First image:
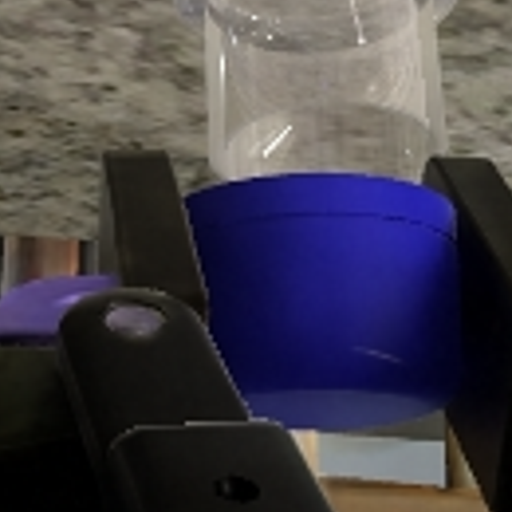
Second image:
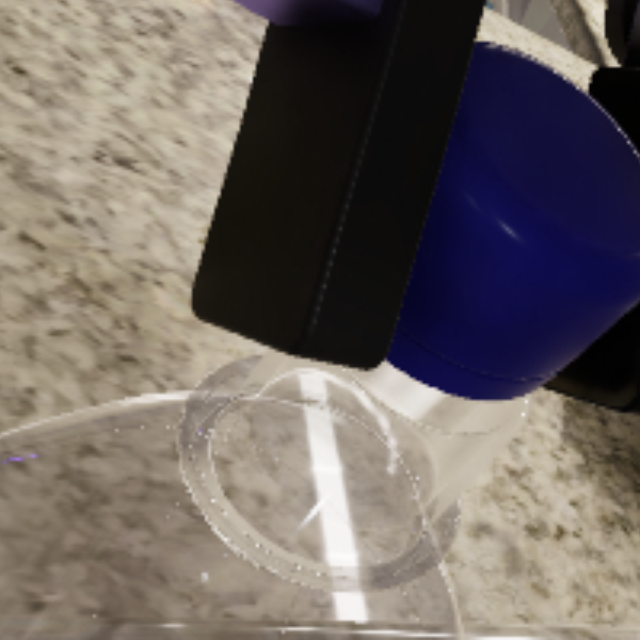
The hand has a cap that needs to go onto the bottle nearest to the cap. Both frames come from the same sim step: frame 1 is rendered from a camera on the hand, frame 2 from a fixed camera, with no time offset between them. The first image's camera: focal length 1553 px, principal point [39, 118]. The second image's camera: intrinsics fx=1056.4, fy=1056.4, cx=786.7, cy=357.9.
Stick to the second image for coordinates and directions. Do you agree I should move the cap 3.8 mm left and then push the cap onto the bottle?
No. That move goes the wrong way. Tilt the cap's rear end 6 deg left and 5 deg away from the camera, pivoting on its leading end. Shift the cap 3.8 mm right. Then slide it straight on.
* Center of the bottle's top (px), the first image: [326, 154]
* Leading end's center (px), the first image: [305, 218]
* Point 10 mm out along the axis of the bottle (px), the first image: [332, 239]
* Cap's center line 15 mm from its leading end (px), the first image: [311, 362]
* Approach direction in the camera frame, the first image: [0.03, -0.88, 0.48]
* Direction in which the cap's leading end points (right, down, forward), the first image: [0.02, -0.93, 0.36]
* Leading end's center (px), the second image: [442, 272]
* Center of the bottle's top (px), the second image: [429, 349]
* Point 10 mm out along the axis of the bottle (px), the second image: [481, 287]
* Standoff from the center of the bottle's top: 8.7 mm
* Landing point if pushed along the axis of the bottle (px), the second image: [397, 328]
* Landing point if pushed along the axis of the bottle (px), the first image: [300, 143]
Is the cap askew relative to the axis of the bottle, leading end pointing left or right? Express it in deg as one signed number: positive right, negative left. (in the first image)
1
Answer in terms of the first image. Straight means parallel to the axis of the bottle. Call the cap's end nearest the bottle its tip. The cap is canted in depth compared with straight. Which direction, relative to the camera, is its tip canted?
Toward the camera
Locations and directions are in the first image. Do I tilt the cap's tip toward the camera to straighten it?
No.
